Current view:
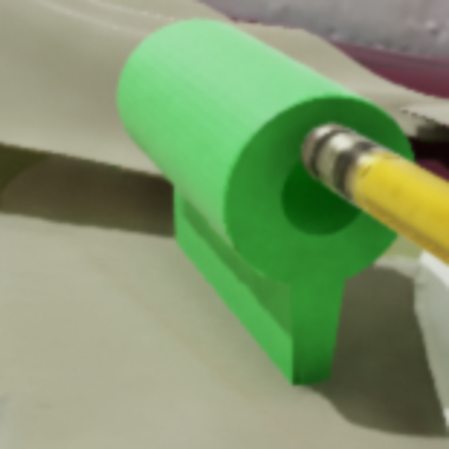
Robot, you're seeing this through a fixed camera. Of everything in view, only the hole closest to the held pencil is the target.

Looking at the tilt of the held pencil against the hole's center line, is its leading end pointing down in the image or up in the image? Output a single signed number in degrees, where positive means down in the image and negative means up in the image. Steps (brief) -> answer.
Leading end at [327, 150]
30 mm back along its center line: [429, 211]
If it were straight, that would be at [426, 219]
The difference has a component of 7.1 px up in the image
At about 8.27 px/mm, that's 7.1 / 8.27 = 0.9 mm
Its tail end leans asin(0.9 / 30) = 2° that way, so its leading end points down in the image
Final answer: 2
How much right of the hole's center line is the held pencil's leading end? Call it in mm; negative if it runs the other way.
-0.4
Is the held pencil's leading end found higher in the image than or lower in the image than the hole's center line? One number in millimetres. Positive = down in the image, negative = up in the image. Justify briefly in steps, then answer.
Leading end at [327, 150], hole at [326, 192]
Gap along the axis ≈ 2.7 mm
Pushed straight in, it lands at [319, 145]
Its miss has a component of 48.0 px up in the image
Scale that way ≈ 6.88 px/mm
Offset = 48.0 / 6.88 = 7.0 mm
Final answer: -7.0
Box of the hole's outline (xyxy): [281, 149, 368, 235]
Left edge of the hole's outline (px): [281, 202]
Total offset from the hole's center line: 7.0 mm
